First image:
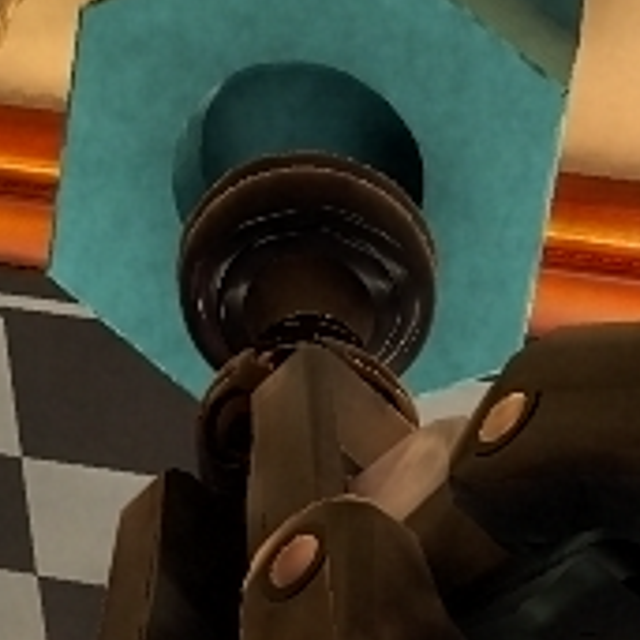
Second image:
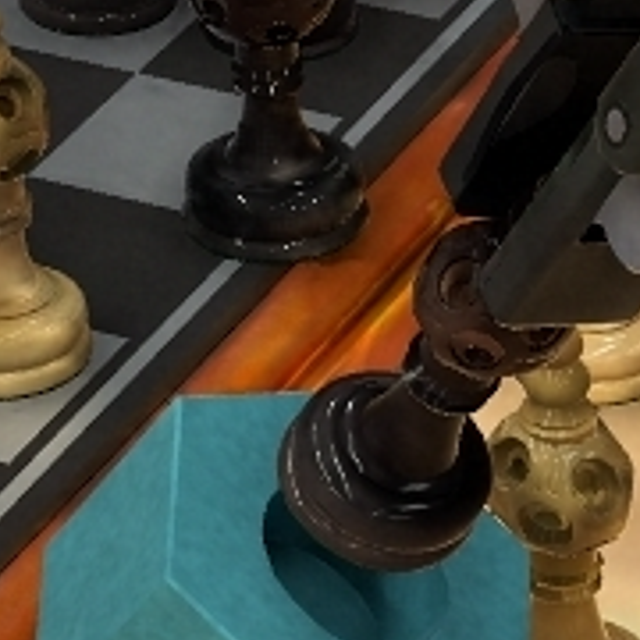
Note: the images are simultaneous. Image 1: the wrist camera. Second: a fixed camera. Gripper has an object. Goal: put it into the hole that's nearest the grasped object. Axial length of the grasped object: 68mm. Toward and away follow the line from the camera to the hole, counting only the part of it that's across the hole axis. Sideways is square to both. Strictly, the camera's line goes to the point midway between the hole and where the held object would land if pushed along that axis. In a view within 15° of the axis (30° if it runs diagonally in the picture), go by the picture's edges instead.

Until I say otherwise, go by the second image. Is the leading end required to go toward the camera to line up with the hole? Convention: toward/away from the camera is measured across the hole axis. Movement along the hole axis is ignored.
No
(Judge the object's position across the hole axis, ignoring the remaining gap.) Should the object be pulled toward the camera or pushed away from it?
pushed
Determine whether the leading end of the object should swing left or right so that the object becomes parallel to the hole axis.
Left
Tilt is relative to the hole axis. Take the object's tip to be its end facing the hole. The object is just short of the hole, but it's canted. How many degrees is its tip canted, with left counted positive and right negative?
-7°
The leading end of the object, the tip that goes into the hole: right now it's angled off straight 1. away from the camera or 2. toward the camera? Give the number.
1
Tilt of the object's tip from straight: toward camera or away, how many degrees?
Away, 10°
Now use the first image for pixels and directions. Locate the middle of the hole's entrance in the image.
(296, 186)
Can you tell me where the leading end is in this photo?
(306, 268)
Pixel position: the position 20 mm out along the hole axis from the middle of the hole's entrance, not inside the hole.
(266, 225)
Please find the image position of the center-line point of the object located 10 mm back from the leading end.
(306, 305)
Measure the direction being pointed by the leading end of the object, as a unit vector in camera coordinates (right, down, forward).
[0.07, -0.34, 0.94]
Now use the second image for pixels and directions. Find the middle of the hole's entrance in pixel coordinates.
(356, 562)
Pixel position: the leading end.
(374, 486)
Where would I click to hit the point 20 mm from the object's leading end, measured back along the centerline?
(429, 400)
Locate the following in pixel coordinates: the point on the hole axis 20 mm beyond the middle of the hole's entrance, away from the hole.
(436, 478)
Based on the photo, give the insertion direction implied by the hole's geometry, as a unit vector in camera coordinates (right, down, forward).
[-0.57, 0.57, 0.59]
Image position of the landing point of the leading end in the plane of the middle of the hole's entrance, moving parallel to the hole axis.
(313, 551)
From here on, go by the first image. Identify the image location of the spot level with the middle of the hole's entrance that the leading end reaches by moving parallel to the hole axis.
(327, 235)
